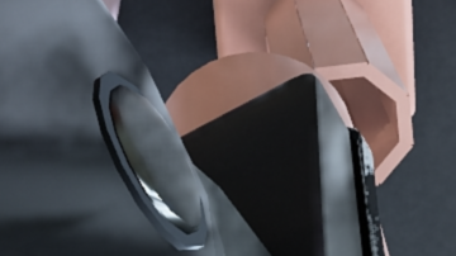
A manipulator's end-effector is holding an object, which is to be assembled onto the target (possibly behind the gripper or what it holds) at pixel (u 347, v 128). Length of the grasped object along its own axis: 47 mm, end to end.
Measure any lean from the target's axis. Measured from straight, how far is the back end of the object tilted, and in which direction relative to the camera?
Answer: 6°, away from the camera
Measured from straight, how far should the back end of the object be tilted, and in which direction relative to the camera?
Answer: 6°, toward the camera
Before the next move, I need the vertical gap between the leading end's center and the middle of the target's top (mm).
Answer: 11
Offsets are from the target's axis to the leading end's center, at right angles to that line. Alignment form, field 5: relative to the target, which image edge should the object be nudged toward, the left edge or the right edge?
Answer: Right edge
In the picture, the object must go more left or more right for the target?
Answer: More right
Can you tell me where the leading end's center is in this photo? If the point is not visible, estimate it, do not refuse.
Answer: (255, 146)
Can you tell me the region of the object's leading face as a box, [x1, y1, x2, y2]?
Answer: [155, 52, 352, 234]
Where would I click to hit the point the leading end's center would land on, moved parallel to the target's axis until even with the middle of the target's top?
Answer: (251, 112)
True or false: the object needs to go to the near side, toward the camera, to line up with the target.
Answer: False
